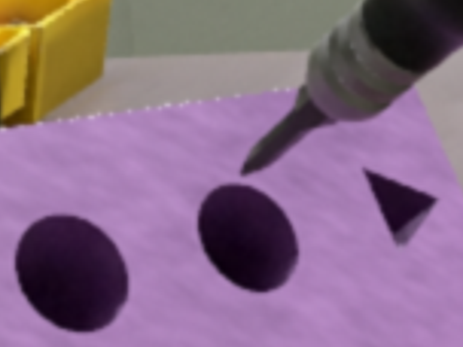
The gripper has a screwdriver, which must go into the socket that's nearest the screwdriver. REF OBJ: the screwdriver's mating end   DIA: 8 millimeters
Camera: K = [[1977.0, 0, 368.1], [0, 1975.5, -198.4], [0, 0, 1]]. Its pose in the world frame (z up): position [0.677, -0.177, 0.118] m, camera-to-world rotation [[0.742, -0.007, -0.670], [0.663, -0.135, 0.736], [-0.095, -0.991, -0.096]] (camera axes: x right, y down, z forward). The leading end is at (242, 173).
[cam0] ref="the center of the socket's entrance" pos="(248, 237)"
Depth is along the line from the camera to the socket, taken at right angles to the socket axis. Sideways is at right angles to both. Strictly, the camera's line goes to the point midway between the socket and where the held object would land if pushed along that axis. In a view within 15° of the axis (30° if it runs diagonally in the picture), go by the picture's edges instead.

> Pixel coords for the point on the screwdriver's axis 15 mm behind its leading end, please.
(336, 89)
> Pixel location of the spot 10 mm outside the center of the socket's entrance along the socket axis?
(307, 186)
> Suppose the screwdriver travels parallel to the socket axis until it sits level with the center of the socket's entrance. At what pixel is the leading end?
(193, 216)
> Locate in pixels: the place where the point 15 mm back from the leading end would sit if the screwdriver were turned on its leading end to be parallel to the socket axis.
(337, 89)
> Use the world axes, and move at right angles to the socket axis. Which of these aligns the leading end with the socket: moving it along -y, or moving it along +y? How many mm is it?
4.5 mm +y
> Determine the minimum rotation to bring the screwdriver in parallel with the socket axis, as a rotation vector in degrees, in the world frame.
[0, 0, 0]
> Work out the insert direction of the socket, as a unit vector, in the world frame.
[-0.82, 0.00, -0.57]
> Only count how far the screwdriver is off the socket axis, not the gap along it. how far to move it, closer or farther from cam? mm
farther, 3.5 mm
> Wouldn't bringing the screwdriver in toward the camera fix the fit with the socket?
No
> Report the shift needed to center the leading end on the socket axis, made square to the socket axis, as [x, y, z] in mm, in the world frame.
[2.0, 4.5, -2.9]
